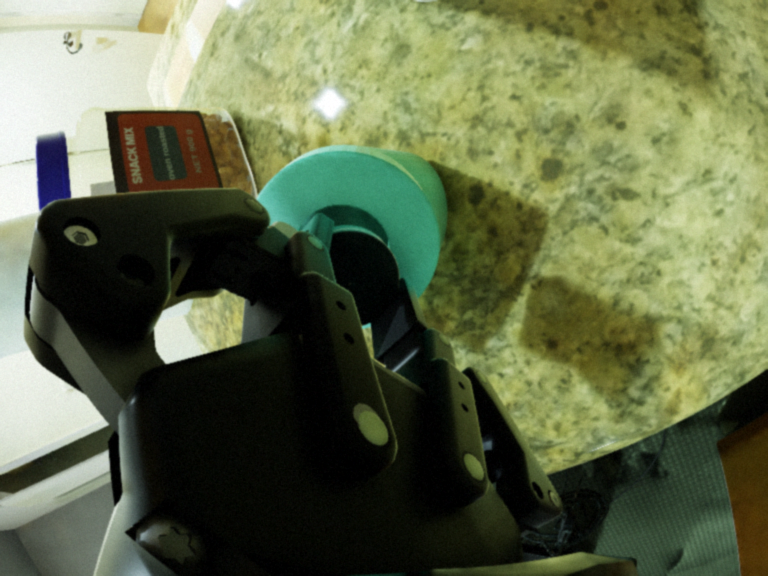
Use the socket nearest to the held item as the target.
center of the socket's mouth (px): (341, 251)
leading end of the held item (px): (346, 272)
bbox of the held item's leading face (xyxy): [298, 224, 392, 315]
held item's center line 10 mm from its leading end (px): (348, 279)
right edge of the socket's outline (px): (388, 256)
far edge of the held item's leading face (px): (342, 315)
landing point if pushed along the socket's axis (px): (346, 264)
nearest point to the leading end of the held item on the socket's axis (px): (340, 258)

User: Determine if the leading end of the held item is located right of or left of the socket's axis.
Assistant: right

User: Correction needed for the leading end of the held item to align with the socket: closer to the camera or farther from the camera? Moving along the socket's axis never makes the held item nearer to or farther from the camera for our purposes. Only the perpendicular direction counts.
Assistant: closer

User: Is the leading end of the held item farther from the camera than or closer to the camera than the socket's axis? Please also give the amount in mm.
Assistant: 6.1 mm farther

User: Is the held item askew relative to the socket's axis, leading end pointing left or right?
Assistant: left

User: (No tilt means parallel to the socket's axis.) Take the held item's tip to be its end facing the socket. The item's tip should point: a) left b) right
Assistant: b

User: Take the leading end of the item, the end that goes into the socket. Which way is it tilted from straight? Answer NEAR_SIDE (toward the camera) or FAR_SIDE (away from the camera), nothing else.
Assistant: FAR_SIDE
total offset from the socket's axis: 6.8 mm
